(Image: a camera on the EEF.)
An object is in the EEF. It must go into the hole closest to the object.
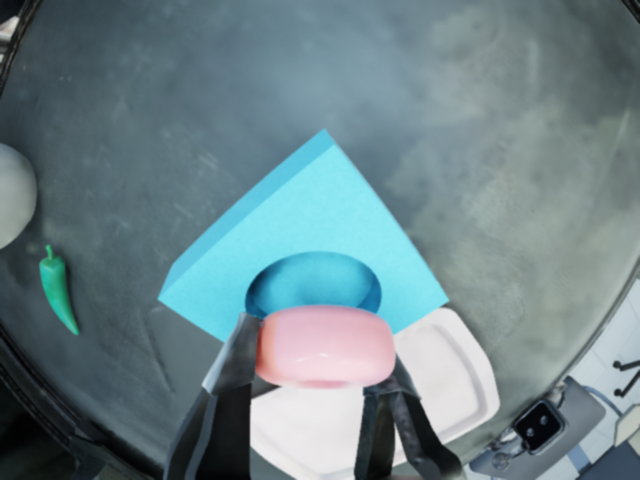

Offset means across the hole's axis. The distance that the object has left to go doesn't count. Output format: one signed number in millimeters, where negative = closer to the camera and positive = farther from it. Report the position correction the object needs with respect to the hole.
-1.0
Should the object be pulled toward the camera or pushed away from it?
pulled
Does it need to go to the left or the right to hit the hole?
left
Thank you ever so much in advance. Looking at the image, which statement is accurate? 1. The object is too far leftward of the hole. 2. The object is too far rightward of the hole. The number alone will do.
2
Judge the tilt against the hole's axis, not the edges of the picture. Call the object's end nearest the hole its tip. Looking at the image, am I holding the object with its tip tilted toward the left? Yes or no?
No
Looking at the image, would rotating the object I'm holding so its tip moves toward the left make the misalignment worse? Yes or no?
No
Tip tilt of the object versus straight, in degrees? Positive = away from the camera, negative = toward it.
-21°
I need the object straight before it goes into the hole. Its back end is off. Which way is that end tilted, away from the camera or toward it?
Away from the camera.
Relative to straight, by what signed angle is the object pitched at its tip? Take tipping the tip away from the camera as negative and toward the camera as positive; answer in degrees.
+21°
